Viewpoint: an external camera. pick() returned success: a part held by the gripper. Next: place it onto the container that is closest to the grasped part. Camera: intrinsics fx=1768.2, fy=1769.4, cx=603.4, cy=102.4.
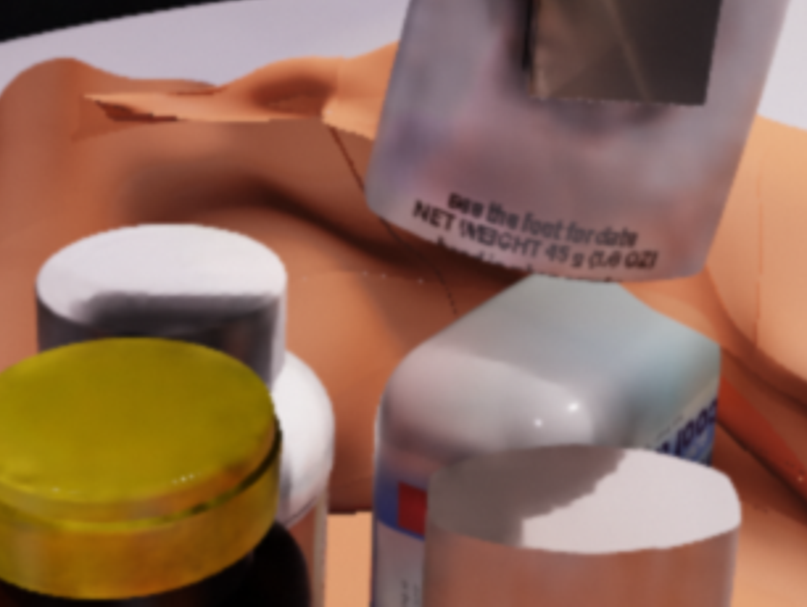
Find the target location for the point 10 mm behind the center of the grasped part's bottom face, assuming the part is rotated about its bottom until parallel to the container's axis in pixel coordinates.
(541, 146)
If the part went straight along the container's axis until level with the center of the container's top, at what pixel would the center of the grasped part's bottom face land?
(522, 415)
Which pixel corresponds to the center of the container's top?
(584, 495)
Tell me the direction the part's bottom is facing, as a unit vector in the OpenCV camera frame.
[-0.26, 0.87, 0.42]
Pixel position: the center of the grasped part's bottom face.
(536, 215)
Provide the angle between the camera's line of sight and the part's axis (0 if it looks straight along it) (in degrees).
61°
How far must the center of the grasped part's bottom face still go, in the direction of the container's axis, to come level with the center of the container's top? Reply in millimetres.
30.6 mm
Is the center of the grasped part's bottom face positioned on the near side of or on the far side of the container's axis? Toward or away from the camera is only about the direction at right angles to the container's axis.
Far side
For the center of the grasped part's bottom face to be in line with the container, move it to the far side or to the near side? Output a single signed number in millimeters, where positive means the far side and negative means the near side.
-18.6
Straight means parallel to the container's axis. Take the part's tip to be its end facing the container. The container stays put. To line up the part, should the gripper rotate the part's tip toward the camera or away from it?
Rotate the tip 5° toward the camera.
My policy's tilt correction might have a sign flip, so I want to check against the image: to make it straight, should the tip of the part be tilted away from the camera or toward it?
The tip should be tilted toward the camera.
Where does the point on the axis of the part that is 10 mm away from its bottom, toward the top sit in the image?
(554, 151)
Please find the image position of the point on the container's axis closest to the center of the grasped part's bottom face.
(602, 283)
